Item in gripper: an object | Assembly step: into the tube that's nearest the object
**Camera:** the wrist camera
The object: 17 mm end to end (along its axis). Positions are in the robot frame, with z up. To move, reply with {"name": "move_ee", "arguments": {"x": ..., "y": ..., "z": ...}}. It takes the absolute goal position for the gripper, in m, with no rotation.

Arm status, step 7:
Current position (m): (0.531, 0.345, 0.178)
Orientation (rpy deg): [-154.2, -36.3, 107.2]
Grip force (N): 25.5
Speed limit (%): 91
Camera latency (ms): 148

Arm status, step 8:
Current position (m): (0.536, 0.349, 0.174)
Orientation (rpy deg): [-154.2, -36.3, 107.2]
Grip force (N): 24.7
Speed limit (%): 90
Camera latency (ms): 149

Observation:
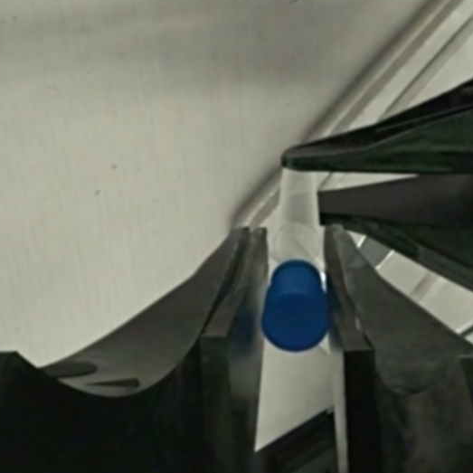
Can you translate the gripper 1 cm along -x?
{"name": "move_ee", "arguments": {"x": 0.526, "y": 0.349, "z": 0.174}}

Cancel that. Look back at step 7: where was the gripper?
(0.531, 0.345, 0.178)
